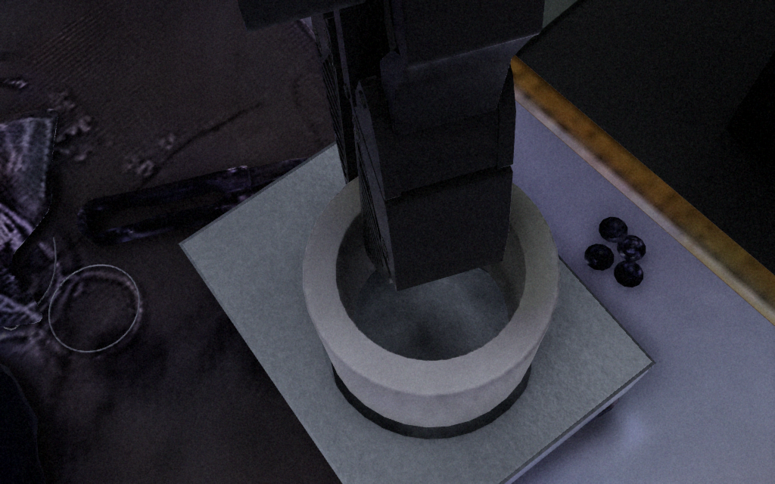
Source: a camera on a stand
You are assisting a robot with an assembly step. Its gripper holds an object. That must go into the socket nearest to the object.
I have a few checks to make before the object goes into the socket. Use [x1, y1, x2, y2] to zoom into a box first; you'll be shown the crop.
[180, 24, 640, 484]
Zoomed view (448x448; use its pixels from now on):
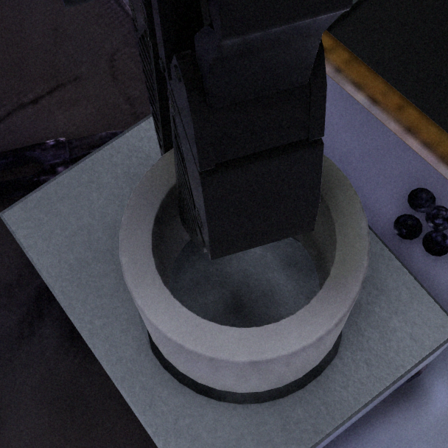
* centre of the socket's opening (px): x=244, y=295
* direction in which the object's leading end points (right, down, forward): [0.05, 0.38, 0.92]
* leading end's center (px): x=243, y=288
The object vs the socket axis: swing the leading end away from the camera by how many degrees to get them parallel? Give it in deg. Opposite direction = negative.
-1
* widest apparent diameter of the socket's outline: 214 px
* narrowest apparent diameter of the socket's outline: 205 px
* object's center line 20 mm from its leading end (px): x=243, y=268
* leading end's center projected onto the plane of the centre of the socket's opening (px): x=243, y=295
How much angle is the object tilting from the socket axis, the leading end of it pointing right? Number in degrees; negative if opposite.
0
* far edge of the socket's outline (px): x=243, y=198
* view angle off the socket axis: 17 deg
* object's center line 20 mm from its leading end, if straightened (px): x=243, y=267
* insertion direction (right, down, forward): [0.05, 0.39, 0.92]
